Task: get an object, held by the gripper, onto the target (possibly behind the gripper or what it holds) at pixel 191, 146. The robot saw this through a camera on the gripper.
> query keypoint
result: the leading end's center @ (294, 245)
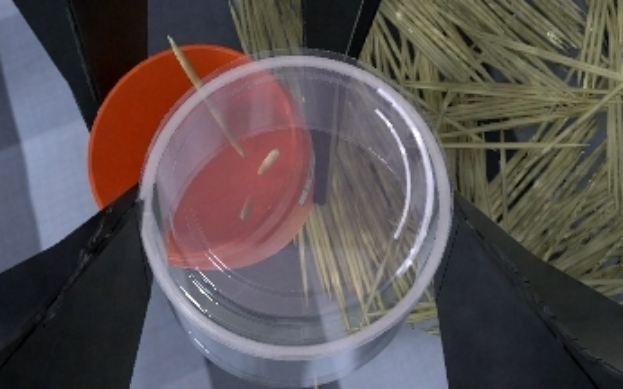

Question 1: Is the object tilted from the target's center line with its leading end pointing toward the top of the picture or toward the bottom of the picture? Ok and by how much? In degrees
down, 12°

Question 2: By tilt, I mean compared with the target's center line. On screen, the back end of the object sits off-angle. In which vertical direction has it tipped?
Up

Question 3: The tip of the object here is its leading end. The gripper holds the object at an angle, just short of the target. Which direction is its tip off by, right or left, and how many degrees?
Left, 9 degrees

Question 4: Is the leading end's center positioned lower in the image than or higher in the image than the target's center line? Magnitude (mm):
lower, 20.8 mm

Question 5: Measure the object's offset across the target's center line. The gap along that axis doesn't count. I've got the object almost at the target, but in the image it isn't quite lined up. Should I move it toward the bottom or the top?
top

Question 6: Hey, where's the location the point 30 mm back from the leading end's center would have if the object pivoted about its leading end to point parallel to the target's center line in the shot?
(266, 229)

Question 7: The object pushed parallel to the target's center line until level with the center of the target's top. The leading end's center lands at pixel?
(303, 250)
